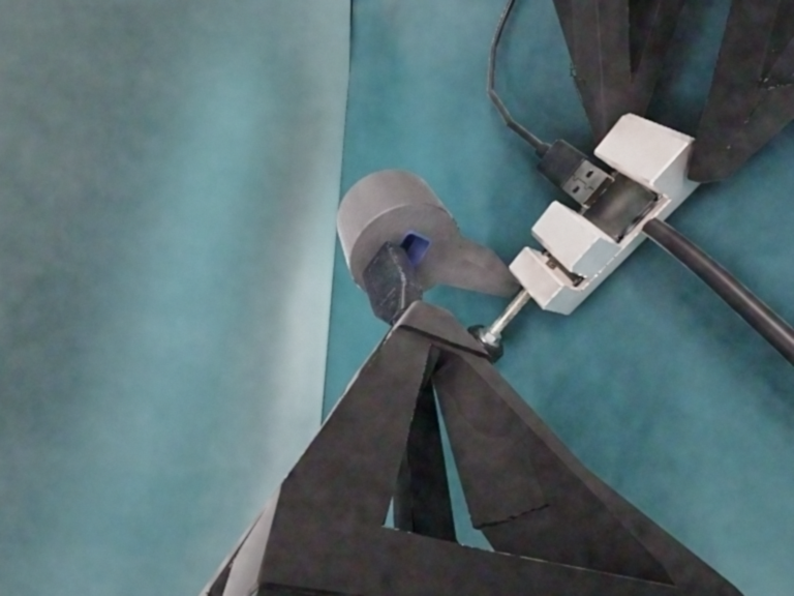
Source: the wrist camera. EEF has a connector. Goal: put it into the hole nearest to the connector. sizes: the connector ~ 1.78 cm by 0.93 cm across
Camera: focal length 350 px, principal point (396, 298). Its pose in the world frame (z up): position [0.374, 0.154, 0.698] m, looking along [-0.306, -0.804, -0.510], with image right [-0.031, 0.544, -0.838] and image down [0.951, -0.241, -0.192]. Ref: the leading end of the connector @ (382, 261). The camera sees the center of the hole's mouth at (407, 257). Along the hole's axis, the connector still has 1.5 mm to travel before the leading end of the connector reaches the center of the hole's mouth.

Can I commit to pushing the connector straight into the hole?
Not yet. Twist the connector 7 degrees anticlockwise, as seen from its rear end. Shift the connector 9.0 mm to the right and 4.4 mm further from the camera. Then guide it straight in.
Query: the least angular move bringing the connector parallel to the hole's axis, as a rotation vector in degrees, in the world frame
[-1, 1, 0]
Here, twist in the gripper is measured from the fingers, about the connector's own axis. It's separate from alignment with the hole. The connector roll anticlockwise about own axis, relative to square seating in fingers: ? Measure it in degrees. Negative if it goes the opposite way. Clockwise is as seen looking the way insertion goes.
-11
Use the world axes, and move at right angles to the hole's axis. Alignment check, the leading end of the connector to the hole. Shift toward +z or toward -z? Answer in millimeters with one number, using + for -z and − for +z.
9.2
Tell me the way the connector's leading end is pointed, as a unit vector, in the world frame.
[-0.83, -0.55, -0.02]
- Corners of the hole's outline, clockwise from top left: (408, 232), (431, 241), (406, 279), (383, 272)
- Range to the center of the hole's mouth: 13.4 cm
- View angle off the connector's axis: 38 degrees
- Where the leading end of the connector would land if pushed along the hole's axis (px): (381, 259)
